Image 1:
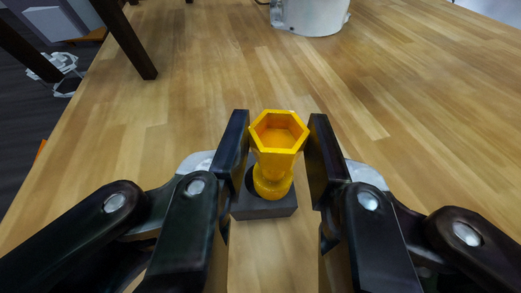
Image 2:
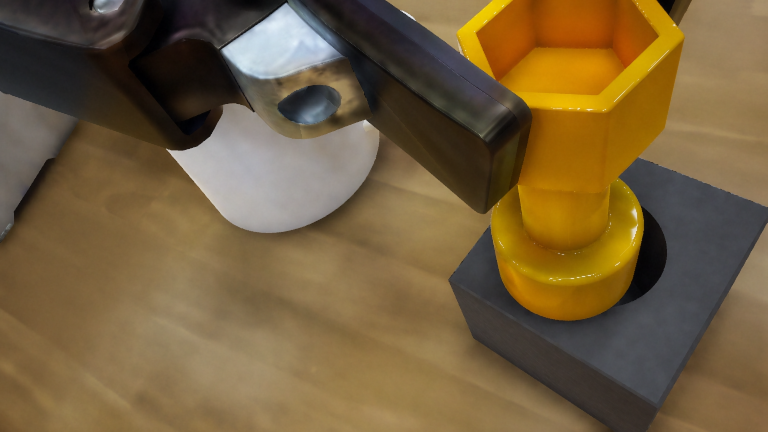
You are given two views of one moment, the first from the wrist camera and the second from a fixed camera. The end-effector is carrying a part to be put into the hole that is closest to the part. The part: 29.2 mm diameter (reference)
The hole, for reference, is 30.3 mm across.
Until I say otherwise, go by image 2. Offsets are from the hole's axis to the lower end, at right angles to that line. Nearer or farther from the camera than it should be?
nearer
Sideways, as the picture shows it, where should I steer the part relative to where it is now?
Further right
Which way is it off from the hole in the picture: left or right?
Left
